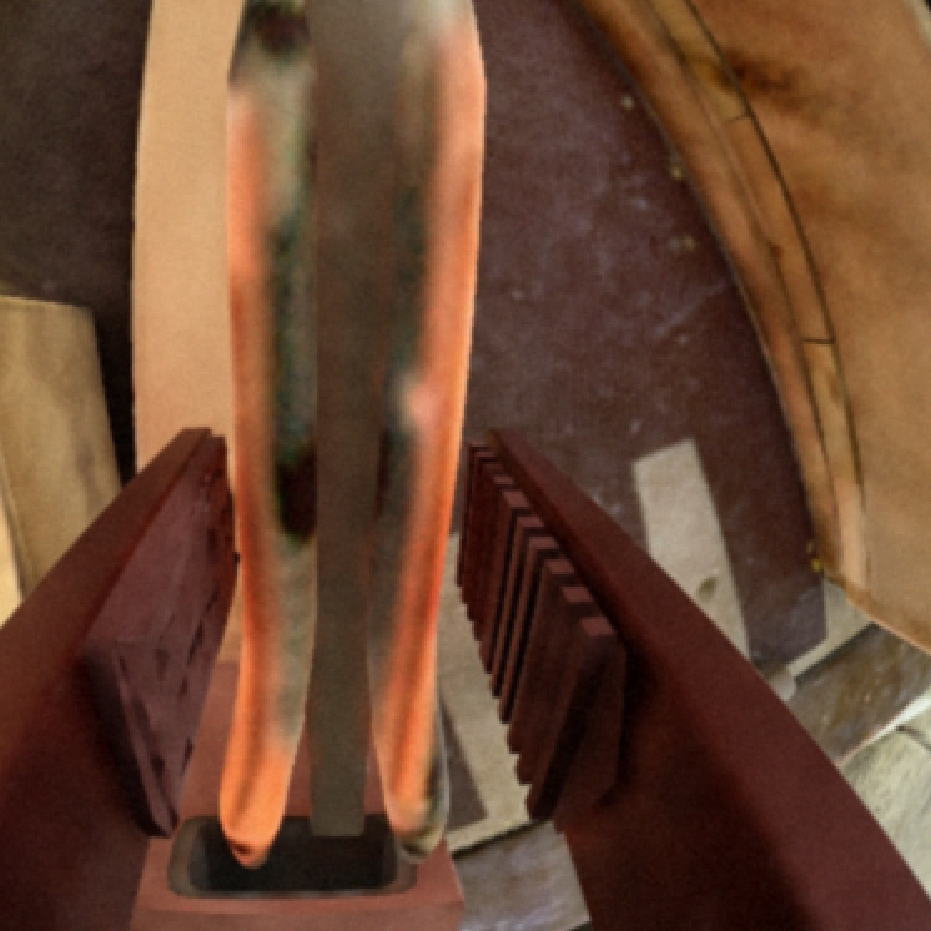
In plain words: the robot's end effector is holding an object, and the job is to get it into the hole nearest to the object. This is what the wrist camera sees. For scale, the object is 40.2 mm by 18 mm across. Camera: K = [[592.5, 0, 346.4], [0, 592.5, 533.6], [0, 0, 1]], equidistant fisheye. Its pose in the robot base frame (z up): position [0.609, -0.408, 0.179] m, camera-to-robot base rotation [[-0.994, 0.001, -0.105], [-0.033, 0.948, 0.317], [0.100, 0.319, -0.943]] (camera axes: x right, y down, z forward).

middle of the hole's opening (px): (293, 855)
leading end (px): (334, 827)
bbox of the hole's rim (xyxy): [184, 818, 404, 890]
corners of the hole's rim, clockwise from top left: (194, 821), (389, 818), (404, 886), (184, 890)
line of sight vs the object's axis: 29°
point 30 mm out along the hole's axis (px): (289, 741)
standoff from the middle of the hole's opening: 6.3 mm
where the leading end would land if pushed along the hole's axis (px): (334, 847)
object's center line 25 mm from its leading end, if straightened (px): (337, 728)
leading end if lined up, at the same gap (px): (292, 834)

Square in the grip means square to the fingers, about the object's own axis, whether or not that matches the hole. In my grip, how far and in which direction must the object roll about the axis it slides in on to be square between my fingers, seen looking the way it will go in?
2° clockwise

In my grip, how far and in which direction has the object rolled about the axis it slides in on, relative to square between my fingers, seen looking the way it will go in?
2° counterclockwise

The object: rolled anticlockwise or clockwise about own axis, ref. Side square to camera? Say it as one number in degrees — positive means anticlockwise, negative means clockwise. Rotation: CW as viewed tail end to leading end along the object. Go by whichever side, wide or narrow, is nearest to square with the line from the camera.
3

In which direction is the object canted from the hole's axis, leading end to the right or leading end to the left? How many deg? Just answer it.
right, 1°

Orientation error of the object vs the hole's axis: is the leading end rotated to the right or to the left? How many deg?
right, 1°

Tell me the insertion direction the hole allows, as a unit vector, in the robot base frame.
[0.00, 1.00, 0.00]

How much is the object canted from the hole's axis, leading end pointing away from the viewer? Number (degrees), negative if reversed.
14

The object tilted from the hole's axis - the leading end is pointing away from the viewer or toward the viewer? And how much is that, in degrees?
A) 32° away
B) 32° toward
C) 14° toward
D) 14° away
D

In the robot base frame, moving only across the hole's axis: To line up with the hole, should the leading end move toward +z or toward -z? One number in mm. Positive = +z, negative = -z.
1.7

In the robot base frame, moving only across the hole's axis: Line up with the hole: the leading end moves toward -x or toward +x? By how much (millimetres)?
+x, 8.2 mm

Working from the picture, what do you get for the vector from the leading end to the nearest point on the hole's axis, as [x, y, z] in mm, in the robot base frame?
[8.2, 0.0, 1.7]

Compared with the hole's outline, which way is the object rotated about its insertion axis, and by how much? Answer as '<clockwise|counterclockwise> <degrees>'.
clockwise 2

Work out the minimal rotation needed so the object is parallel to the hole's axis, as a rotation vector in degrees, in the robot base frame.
[14, 0, -2]
